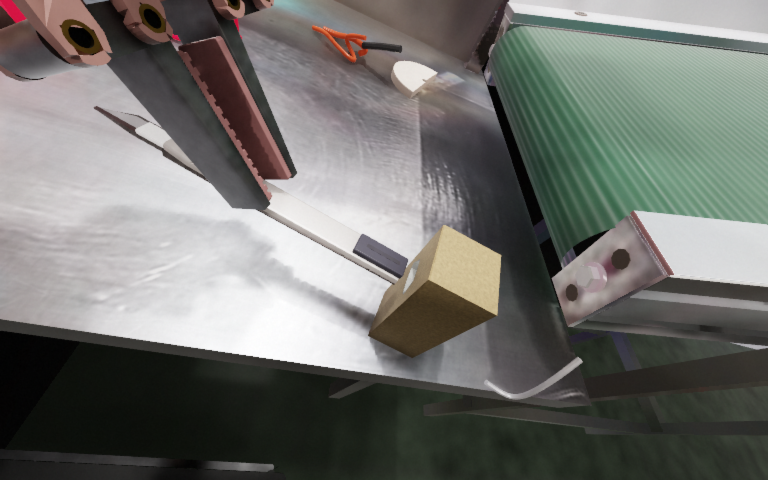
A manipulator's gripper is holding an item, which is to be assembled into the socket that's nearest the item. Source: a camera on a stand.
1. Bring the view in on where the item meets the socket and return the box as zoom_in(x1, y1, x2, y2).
zoom_in(300, 160, 450, 310)
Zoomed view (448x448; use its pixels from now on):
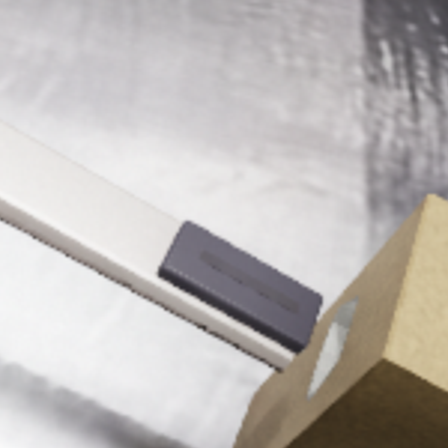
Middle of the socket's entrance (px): (333, 342)
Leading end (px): (306, 331)
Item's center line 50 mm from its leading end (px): (50, 187)
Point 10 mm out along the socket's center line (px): (283, 316)
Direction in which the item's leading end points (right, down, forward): [0.86, 0.49, 0.12]
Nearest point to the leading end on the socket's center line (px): (307, 329)
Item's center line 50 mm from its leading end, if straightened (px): (48, 196)
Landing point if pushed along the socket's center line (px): (332, 344)

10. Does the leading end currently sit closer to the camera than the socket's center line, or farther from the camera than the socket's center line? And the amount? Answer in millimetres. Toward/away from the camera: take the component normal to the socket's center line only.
Can't tell exactly from this view: probably between 6.0 mm closer and 5.0 mm farther. A closer look or another angle would help.

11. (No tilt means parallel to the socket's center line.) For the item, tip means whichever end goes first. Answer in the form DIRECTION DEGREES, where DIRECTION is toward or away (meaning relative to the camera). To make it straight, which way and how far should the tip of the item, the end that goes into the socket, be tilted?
toward 3
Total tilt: 4°
